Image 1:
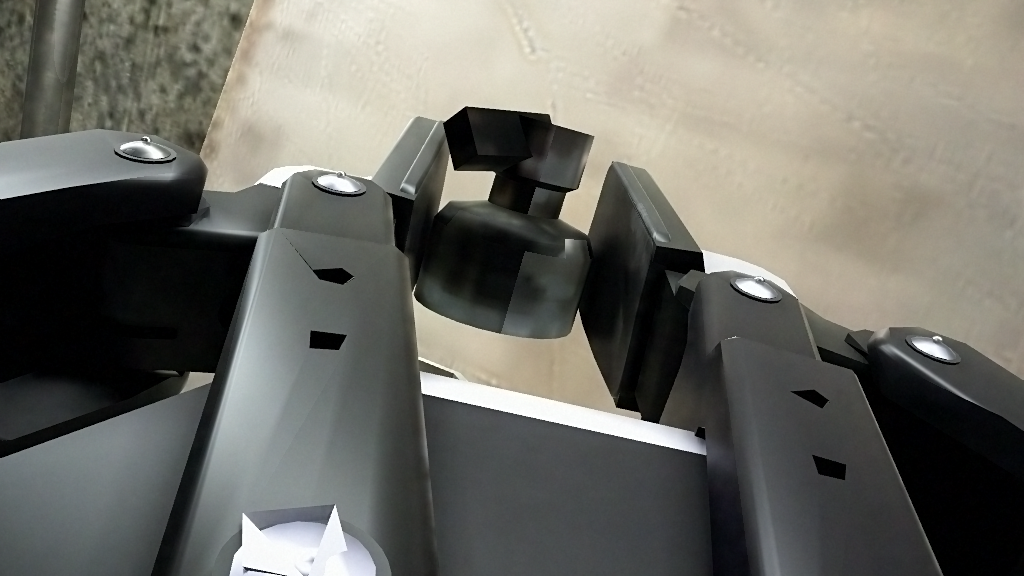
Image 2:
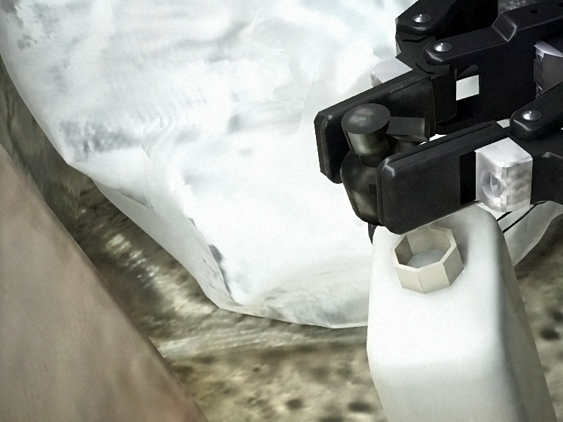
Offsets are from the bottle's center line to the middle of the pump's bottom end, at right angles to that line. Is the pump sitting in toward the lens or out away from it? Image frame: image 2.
out

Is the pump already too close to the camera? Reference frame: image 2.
No

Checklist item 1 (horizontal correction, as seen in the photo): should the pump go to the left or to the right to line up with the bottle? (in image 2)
Right
